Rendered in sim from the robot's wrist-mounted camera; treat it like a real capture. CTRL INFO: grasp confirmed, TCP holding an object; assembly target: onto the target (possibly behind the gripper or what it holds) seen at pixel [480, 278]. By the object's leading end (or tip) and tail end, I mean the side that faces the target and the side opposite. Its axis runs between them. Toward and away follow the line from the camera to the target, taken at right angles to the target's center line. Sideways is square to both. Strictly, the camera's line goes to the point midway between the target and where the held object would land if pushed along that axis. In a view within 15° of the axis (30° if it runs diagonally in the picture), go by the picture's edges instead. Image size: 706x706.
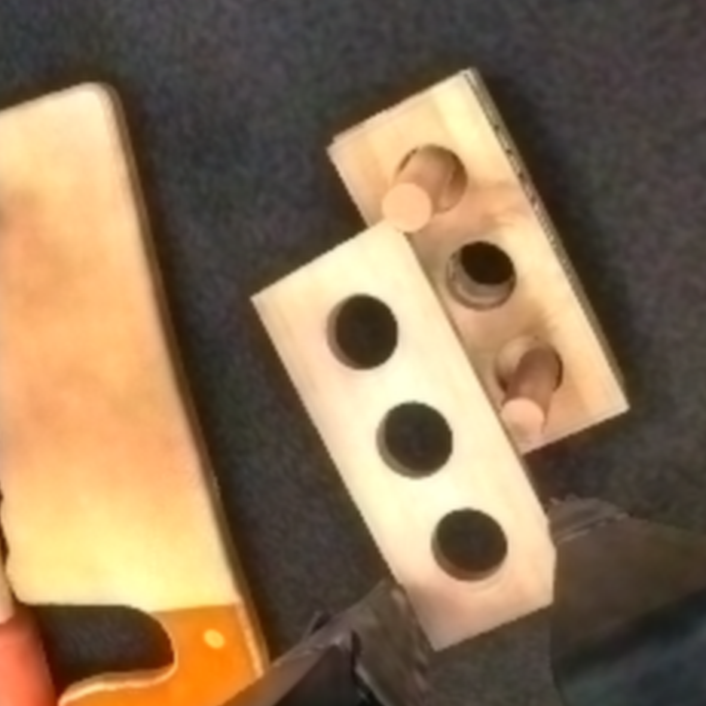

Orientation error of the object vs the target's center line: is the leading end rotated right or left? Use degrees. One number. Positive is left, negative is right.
-7
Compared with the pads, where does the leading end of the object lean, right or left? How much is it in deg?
0°
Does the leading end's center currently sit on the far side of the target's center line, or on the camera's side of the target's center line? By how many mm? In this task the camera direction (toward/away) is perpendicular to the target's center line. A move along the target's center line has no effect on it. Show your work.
Leading end at [421, 437], target at [480, 278]
Gap along the axis ≈ 21.4 mm
Pushed straight on, it lands at [442, 392]
Its miss has a component of 119.5 px away from the camera
Scale that way ≈ 5.06 px/mm
Offset = 119.5 / 5.06 = 23.6 mm
=> 23.6 mm to the far side
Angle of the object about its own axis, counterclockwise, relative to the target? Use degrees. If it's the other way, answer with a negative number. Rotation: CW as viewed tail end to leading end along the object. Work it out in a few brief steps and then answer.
Across its leading end, its midline runs from [329, 255] to [511, 611]
Matched to the target, that would run from [334, 252] to [505, 613]
So it's rolled about 2° counterclockwise
=> 2
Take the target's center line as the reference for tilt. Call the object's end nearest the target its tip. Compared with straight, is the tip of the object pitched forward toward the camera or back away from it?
The tip is pitched back away from the camera.
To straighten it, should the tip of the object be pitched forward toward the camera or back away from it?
The tip should be pitched forward toward the camera.
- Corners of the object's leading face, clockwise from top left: [261, 294], [401, 215], [584, 580], [440, 640]
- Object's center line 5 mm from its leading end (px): [414, 443]
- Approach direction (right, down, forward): [0.14, -0.39, 0.91]
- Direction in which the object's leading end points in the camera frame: [0.18, -0.19, 0.97]
